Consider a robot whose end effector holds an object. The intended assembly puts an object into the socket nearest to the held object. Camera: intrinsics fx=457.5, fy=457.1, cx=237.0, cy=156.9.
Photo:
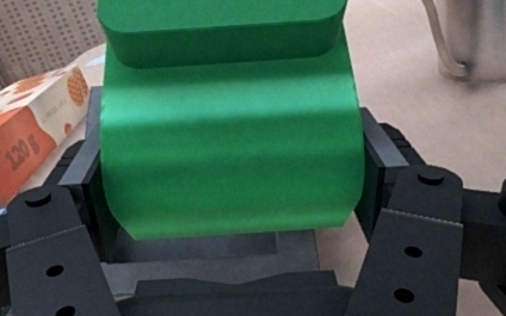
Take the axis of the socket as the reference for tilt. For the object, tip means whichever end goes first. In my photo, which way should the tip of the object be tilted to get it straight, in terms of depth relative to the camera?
Toward the camera
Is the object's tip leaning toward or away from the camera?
It's leaning away from the camera.
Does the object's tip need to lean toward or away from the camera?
It needs to lean toward the camera.
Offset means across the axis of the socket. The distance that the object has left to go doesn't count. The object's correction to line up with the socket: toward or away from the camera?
Away
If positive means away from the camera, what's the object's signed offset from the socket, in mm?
-5.6 mm
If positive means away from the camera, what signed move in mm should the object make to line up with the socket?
+5.6 mm
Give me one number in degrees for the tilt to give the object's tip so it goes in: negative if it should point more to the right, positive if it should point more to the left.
+2°
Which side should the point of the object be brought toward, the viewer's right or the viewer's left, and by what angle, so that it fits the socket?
The viewer's left, 2°
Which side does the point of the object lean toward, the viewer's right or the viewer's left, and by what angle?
The viewer's right, 2°
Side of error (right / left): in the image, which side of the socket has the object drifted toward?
Right
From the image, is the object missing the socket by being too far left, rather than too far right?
No
